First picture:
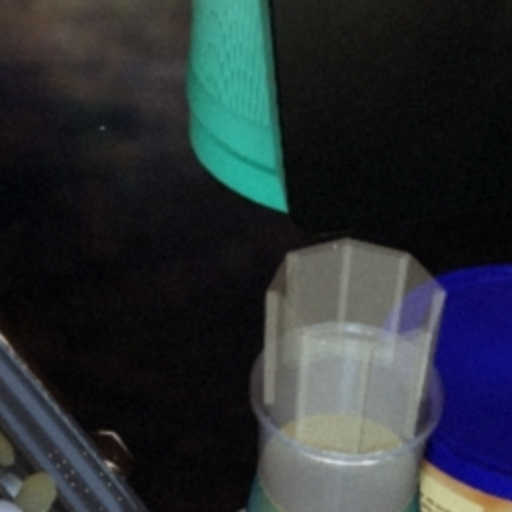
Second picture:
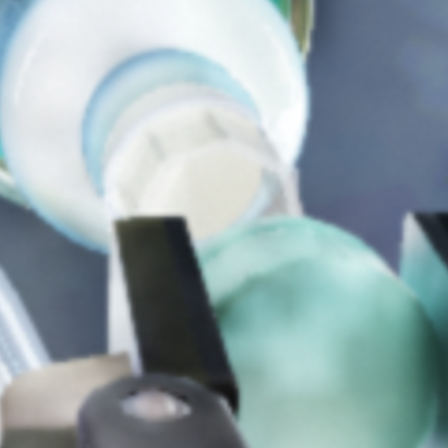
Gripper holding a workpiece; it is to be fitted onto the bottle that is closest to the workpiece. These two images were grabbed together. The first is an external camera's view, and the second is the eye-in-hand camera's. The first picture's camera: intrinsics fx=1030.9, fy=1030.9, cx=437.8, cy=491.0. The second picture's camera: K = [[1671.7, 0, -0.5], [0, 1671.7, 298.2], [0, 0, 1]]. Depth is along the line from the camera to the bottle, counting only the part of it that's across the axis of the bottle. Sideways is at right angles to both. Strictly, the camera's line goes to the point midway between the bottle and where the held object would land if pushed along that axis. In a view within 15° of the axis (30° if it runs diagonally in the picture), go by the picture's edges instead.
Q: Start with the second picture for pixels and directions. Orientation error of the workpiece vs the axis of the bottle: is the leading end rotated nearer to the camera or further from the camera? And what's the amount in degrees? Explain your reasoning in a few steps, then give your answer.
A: If it were straight, the workpiece would be seen about 22° from end-on
It's seen about 18° from end-on
Its rear end leans 22 - 18 = 4° nearer to the camera, so its leading end points further from the camera
Answer: further, 4°

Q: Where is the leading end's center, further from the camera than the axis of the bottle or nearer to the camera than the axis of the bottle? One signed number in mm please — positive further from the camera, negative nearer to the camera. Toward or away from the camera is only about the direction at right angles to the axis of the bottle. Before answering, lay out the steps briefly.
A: The second picture: leading end at [276, 329], bottle at [218, 225]
The first picture: leading end at [321, 149], bottle at [357, 291]
Let g be the gap along the axis, d the offset away from the second picture's camera, and s the offset to the right in the second picture
s ≈ -0.2 mm
In the second picture it looks 12.7 mm out along the axis: 0.31 g + 0.95 d = 12.7
In the first picture it looks 13.0 mm out along the axis: 0.79 g - 0.43 d - 0.43 s = 13.0
Solving: g = 20.1 mm, d = 6.8 mm
Answer: 6.8
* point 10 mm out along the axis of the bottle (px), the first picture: [365, 217]
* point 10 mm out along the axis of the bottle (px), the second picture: [232, 249]
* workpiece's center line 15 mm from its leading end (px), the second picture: [303, 369]
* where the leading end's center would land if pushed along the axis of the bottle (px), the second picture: [244, 273]
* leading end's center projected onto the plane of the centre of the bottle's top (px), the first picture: [311, 312]

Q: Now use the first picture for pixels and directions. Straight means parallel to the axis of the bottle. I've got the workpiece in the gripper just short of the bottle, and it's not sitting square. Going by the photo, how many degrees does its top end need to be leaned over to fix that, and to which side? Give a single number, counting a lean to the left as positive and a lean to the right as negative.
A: 4°
